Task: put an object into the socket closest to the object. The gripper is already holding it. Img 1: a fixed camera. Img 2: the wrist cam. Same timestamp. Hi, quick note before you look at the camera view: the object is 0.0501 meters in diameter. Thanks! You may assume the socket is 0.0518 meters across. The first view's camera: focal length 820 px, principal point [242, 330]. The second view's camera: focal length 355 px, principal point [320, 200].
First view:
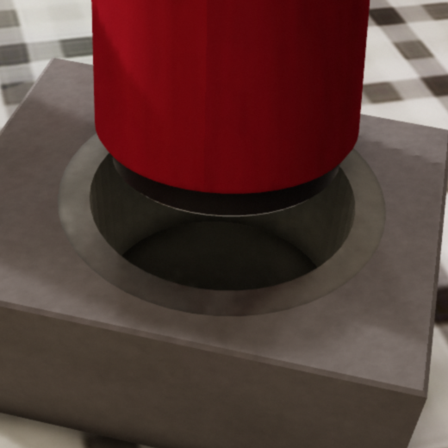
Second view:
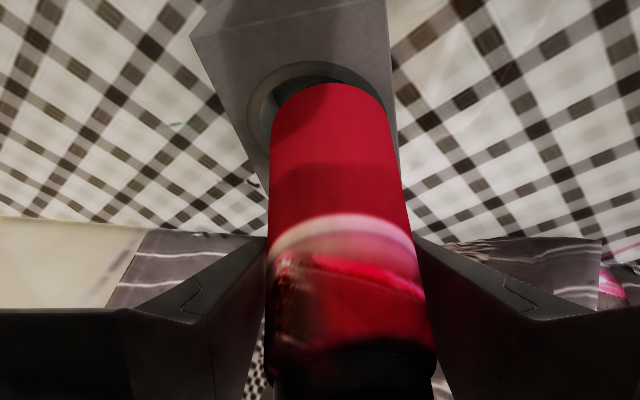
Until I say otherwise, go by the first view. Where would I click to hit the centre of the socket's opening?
[223, 193]
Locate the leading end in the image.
[226, 156]
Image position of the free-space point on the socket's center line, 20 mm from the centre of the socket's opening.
[228, 106]
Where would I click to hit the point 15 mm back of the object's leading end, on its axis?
[228, 84]
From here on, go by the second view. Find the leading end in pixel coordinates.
[329, 129]
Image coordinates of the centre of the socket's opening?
[316, 127]
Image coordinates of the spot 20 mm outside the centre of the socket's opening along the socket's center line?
[311, 157]
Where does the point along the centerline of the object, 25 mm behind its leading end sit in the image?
[332, 163]
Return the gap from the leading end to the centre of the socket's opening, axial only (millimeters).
4
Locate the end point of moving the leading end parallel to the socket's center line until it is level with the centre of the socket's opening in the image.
[329, 123]
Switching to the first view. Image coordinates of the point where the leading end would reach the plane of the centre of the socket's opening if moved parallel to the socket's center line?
[225, 171]
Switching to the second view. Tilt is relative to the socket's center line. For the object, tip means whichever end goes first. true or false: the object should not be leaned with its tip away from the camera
true
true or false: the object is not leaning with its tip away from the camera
false
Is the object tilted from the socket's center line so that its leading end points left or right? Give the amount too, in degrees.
6 degrees left
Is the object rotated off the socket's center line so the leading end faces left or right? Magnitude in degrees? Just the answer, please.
6 degrees left
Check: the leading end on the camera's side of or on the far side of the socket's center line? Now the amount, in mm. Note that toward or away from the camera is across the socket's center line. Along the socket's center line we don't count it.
3 mm to the camera's side
